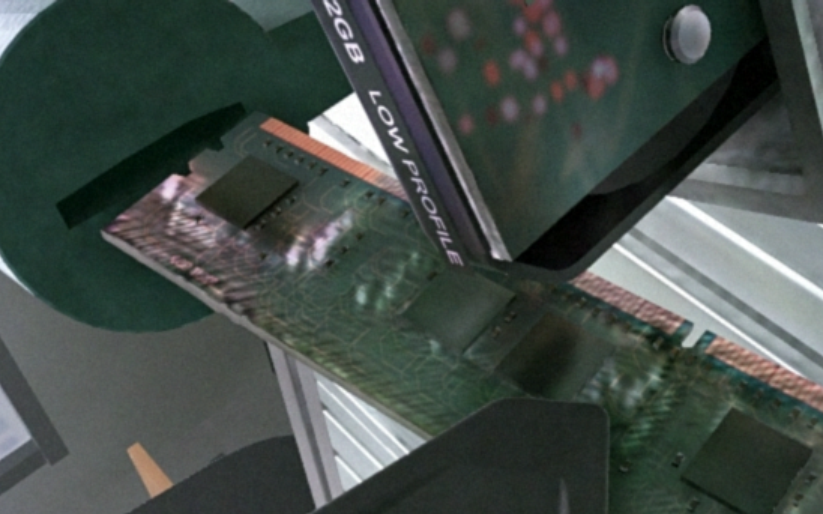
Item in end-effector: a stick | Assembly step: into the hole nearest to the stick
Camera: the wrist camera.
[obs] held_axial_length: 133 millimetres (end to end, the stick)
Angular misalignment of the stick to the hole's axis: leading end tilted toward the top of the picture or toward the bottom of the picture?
up

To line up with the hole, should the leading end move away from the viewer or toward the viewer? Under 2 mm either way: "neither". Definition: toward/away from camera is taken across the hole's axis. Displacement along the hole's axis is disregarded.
neither

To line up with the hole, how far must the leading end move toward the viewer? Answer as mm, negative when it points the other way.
-0.1

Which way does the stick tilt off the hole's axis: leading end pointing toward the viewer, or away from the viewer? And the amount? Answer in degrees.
27° toward

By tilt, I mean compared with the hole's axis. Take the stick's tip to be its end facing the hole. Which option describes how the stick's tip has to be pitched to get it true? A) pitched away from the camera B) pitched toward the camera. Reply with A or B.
A
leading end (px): (182, 170)
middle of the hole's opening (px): (155, 160)
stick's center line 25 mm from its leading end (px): (313, 243)
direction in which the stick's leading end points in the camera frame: [-0.76, -0.44, 0.48]
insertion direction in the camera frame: [-0.51, -0.21, 0.83]
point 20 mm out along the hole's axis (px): (209, 176)
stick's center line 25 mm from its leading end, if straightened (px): (259, 194)
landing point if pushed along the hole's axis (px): (154, 162)
